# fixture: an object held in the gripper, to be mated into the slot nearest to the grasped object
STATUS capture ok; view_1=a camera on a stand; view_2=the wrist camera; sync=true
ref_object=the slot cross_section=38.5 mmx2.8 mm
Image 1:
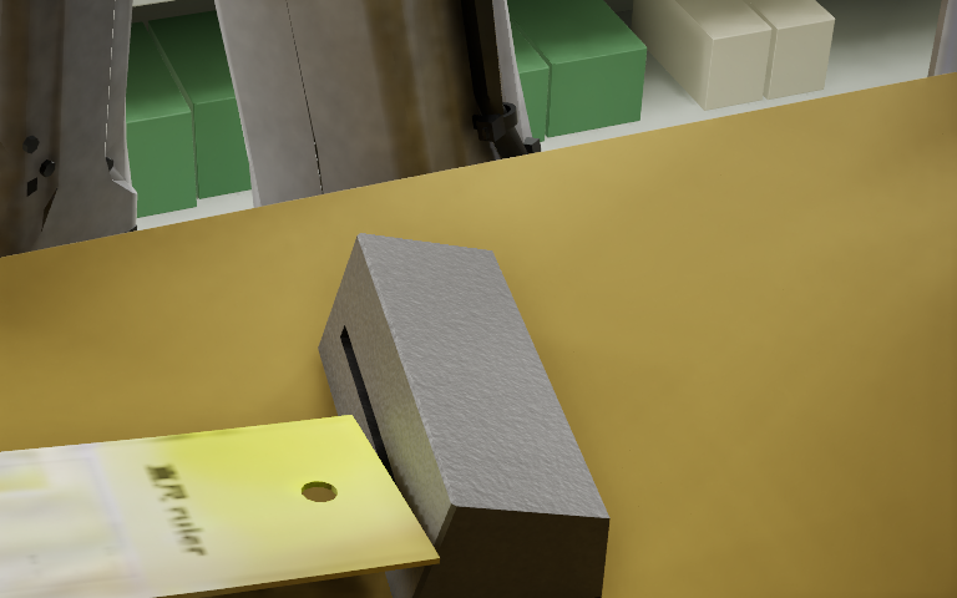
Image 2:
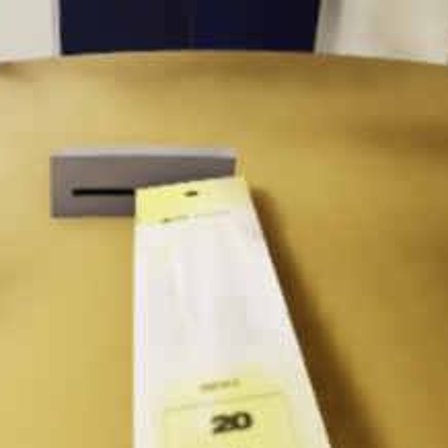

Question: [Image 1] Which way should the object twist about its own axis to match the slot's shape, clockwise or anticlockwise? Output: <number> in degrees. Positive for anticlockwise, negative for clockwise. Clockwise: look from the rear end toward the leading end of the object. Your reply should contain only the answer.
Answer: -9
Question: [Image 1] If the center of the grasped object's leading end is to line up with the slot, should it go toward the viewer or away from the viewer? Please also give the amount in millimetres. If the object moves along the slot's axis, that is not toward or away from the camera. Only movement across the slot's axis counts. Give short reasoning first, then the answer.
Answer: Image 1: leading end at x=393, y=485, slot at x=367, y=407
Image 2: leading end at x=190, y=183, slot at x=126, y=191
Let g be the gap along the axis, d the offset away from image 1's camera, and s the offset downward in image 1
s ≈ 11.1 mm
In image 1 it looks -4.9 mm out along the axis: 0.94 g + 0.34 d - 0.01 s = -4.9
In image 2 it looks -13.6 mm out along the axis: 0.24 g + 0.91 d + 0.35 s = -13.6
Solving: g = 2.1 mm, d = -19.8 mm
So: 19.8 mm away
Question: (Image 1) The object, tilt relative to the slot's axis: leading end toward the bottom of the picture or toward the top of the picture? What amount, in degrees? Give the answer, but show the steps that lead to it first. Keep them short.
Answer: Leading end at x=393, y=485
50 mm back along its center line: x=40, y=521
If it were straight, that would be at x=41, y=455
The difference has a component of 65.2 px toward the bottom of the picture
At about 7.59 px/mm, that's 65.2 / 7.59 = 8.6 mm
Its rear end leans asin(8.6 / 50) = 10° that way, so its leading end points toward the top of the picture
So: 10° up
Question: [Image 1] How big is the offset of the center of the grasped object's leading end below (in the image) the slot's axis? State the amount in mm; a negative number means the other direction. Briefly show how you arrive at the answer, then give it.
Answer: Leading end at x=393, y=485, slot at x=367, y=407
Gap along the axis ≈ 2.0 mm
Pushed straight in, it lands at x=406, y=486
Its miss has a component of 75.2 px toward the bottom of the picture
Scale that way ≈ 6.79 px/mm
Offset = 75.2 / 6.79 = 11.1 mm
So: 11.1
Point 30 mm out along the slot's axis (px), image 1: x=175, y=388
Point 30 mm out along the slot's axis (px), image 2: x=114, y=211
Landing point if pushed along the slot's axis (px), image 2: x=190, y=182
